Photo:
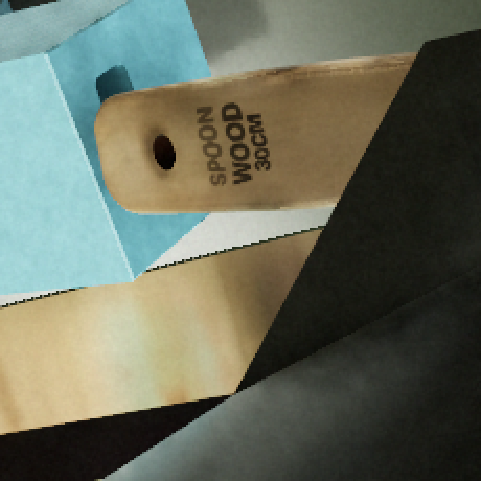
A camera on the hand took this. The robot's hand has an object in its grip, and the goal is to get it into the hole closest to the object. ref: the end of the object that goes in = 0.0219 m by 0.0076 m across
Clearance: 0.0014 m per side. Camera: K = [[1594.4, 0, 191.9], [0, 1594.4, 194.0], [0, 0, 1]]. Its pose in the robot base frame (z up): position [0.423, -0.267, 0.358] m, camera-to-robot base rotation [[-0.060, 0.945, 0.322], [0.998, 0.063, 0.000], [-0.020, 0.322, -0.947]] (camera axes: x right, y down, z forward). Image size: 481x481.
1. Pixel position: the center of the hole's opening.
(131, 131)
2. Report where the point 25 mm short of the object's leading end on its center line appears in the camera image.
(193, 146)
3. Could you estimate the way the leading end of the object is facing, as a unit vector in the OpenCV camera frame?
[-0.59, 0.03, 0.81]
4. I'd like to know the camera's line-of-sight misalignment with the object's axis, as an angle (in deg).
33
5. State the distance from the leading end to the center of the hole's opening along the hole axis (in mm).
2.1
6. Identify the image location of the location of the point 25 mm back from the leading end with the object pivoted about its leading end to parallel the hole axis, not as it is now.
(224, 135)
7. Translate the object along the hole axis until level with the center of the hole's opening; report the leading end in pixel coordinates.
(102, 155)
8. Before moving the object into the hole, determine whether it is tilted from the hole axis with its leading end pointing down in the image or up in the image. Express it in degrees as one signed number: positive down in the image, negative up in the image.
-2
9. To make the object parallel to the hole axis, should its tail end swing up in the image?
yes
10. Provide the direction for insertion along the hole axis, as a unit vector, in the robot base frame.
[0.35, -0.79, -0.51]
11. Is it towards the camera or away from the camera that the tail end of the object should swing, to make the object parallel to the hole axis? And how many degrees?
17 deg away
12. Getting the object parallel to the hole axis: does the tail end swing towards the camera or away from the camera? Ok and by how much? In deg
17 deg away
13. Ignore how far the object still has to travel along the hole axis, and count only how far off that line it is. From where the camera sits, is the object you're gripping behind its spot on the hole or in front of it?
In front
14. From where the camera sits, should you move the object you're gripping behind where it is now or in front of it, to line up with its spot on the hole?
Behind
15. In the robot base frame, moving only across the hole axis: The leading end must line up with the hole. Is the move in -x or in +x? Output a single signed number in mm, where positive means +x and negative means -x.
-2.4
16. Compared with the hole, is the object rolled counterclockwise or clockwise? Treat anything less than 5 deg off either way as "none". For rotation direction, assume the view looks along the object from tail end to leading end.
clockwise
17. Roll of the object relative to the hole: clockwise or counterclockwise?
clockwise
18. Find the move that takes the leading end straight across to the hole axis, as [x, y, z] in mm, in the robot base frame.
[-2.4, 4.5, -8.5]
